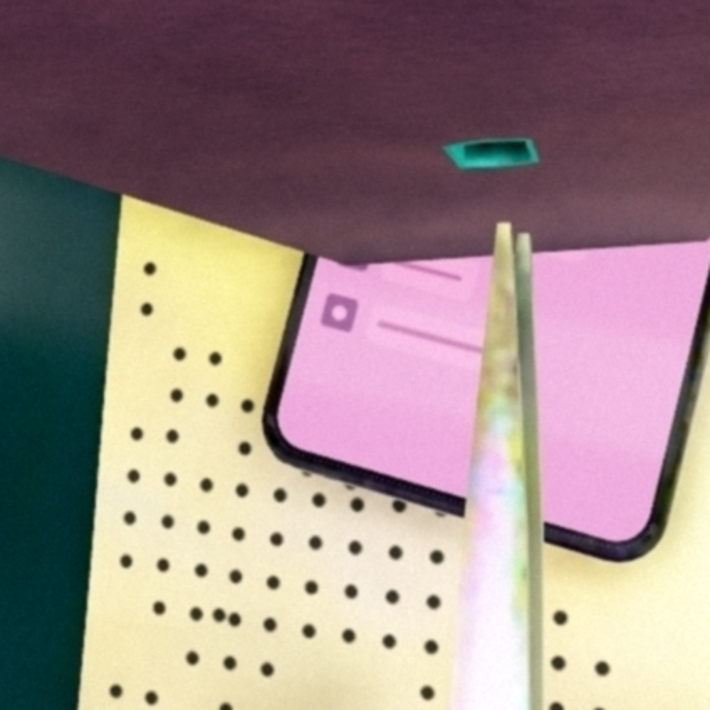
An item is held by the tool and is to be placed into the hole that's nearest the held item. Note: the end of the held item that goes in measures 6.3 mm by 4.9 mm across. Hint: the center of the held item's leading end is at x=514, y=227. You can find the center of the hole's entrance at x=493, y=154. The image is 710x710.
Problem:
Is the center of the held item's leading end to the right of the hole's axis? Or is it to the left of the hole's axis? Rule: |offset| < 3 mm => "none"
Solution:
none
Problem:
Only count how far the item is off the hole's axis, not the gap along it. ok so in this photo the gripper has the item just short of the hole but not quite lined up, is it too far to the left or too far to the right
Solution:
too far to the right
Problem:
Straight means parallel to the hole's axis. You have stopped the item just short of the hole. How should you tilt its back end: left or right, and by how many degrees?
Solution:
Right, 5°
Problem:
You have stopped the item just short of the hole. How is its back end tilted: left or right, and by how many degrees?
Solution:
Left, 5°
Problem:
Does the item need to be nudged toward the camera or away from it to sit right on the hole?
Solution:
Toward it
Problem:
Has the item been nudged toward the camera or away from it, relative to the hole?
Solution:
Away from it
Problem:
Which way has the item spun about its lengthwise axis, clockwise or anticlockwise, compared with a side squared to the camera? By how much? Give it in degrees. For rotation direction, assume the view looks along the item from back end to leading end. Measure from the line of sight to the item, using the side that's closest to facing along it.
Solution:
anticlockwise, 21°
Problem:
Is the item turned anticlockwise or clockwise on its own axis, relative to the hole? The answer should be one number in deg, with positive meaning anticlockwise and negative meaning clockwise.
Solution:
13
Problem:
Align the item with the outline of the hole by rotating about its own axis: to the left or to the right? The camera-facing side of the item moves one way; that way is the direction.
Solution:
right
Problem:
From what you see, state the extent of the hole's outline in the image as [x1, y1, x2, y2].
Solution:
[449, 141, 533, 166]
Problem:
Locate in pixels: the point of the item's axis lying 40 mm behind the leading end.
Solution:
x=498, y=647
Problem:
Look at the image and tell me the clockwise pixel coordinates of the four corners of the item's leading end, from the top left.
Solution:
x=495, y=221, x=510, y=221, x=532, y=232, x=518, y=233
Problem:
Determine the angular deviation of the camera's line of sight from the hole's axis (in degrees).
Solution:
75°
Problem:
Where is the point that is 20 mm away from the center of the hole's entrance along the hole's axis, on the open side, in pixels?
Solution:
x=504, y=378
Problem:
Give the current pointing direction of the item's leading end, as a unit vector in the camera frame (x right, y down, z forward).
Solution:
[0.04, -1.00, 0.07]
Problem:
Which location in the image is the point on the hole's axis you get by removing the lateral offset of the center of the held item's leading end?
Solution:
x=496, y=215
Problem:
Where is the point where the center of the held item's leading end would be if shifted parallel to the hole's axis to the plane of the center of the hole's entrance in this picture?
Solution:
x=511, y=171
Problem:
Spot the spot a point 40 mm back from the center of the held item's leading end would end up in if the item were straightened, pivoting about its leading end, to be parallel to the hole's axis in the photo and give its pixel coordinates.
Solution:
x=536, y=646
